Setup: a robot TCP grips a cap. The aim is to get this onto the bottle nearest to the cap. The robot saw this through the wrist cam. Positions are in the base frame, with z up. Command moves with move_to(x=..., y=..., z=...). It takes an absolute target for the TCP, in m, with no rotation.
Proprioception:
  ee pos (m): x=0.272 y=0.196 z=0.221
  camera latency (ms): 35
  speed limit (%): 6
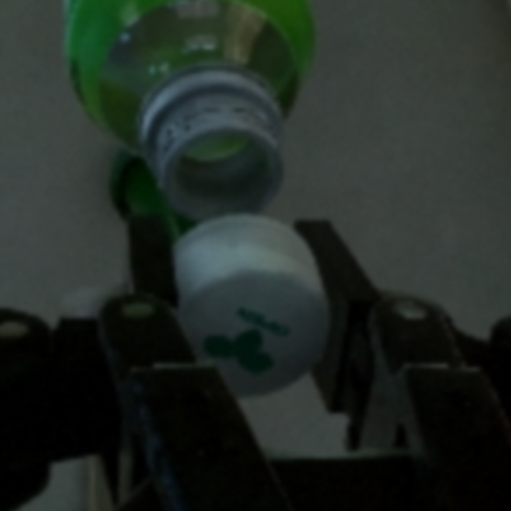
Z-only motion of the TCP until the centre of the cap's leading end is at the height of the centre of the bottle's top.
move_to(x=0.272, y=0.196, z=0.195)
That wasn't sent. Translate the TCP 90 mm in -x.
move_to(x=0.182, y=0.196, z=0.221)
